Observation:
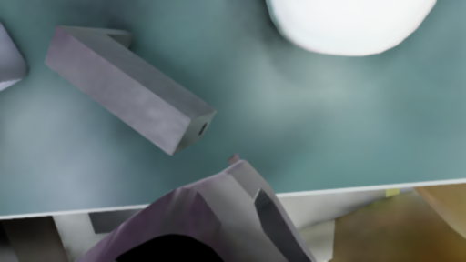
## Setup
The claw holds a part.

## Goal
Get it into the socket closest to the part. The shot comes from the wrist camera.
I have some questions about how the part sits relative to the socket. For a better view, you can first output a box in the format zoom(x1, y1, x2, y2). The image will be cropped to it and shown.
zoom(170, 90, 270, 190)
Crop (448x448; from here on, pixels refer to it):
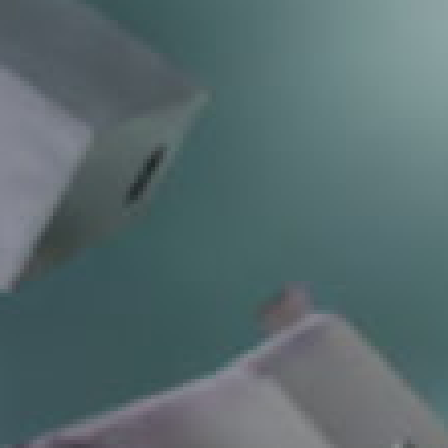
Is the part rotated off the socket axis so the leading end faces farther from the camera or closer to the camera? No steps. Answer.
farther
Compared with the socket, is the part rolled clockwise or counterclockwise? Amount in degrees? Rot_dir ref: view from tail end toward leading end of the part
Can't tell exactly from this view: probably between 6° clockwise and 25° counterclockwise. I'd look again from closer, or from another side.
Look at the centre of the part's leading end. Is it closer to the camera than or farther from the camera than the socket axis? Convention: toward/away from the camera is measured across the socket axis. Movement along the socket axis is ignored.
farther
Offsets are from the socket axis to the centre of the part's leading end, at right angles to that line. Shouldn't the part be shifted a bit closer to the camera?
Yes
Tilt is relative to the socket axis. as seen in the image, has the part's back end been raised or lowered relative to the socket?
it's been lowered.
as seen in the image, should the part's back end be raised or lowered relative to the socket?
it should be raised.
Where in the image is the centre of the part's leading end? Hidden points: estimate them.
(278, 297)
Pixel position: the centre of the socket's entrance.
(146, 174)
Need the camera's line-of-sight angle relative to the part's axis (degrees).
78°
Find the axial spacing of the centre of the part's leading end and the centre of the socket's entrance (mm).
13.8 mm
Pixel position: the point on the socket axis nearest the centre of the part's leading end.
(289, 275)
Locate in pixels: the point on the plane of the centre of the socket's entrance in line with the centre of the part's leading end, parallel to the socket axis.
(138, 199)
